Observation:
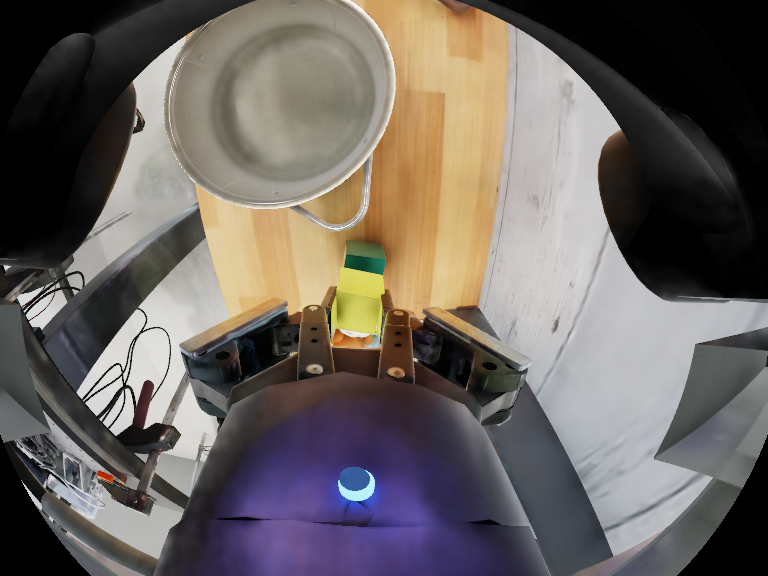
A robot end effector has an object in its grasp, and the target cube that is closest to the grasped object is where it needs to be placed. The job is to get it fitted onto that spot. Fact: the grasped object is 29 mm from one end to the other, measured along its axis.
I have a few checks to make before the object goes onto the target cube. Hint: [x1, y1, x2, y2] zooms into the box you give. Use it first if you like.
[310, 230, 410, 330]
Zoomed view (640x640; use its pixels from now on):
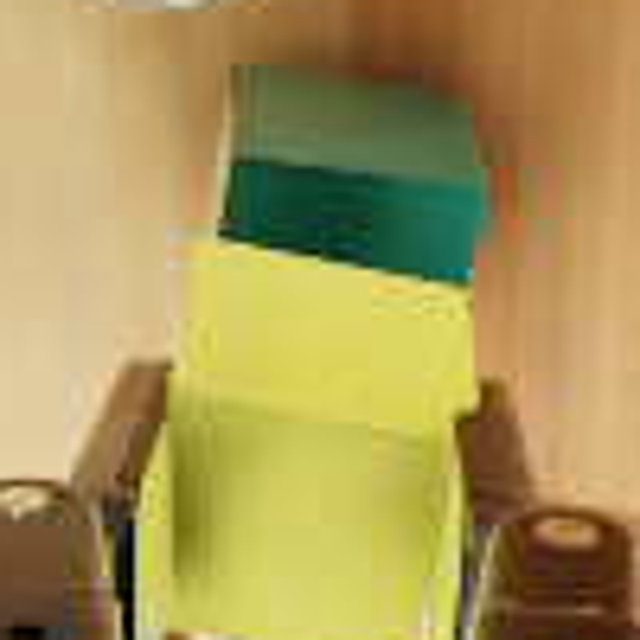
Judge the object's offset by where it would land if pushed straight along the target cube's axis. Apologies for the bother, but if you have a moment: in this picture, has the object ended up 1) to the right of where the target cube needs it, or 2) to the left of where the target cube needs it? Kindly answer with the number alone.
2
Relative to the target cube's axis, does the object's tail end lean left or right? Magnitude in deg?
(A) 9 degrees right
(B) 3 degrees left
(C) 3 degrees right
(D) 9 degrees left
B
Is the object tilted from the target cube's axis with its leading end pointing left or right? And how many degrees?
3 degrees right
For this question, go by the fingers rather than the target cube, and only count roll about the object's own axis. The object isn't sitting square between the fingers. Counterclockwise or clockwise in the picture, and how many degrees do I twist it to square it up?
Counterclockwise, 9°
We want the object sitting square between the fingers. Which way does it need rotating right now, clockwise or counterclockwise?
It needs rotating counterclockwise, by 9°.
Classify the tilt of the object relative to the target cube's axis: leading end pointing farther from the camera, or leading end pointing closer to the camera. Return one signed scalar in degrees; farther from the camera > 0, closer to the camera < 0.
-1
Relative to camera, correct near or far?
Near
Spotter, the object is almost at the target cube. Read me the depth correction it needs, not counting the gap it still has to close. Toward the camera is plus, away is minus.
+2.5 mm
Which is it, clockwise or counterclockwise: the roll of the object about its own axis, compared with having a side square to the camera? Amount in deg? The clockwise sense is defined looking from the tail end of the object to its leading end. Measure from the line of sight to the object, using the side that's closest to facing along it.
9 degrees clockwise
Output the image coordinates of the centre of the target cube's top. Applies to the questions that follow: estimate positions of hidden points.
(338, 288)
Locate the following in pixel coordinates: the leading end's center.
(304, 373)
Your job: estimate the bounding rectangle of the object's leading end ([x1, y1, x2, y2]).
[152, 233, 467, 501]
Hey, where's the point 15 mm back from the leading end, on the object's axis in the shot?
(301, 453)
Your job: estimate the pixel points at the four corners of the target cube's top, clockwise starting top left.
(229, 154), (491, 191), (439, 412), (193, 381)
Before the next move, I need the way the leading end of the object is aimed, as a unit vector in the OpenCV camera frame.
[-0.05, -0.54, 0.84]
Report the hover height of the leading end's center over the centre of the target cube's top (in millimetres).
14.1
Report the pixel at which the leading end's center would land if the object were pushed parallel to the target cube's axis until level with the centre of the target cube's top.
(301, 310)
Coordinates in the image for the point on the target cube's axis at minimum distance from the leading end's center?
(344, 351)
